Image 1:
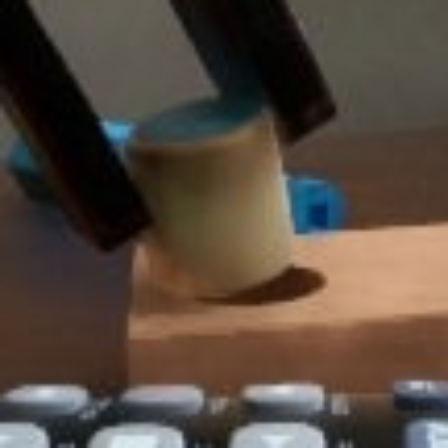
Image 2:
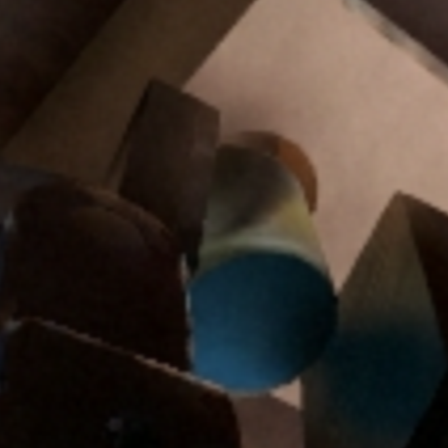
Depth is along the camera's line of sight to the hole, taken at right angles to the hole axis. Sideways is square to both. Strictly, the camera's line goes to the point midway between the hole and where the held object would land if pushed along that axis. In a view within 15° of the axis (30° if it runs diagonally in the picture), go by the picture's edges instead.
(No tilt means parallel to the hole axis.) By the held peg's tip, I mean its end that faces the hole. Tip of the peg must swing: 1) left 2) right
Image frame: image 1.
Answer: 1
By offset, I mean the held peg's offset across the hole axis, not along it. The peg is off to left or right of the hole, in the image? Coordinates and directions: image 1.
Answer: Left
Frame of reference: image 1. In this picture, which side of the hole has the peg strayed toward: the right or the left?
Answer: It has strayed toward the left.
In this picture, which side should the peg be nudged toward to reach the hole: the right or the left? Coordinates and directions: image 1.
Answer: It should be nudged toward the right.
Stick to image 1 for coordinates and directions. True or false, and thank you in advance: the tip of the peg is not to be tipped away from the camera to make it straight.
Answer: True
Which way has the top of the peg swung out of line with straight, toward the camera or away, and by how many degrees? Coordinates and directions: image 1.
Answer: Toward the camera, 9°
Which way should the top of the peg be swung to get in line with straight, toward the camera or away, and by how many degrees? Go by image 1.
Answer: Away from the camera, 9°
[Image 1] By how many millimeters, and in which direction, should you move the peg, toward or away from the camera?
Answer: 1.0 mm away from the camera
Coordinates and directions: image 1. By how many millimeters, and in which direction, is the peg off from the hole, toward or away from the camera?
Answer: 1.0 mm toward the camera
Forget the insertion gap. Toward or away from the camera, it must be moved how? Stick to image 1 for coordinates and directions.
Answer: Away from the camera
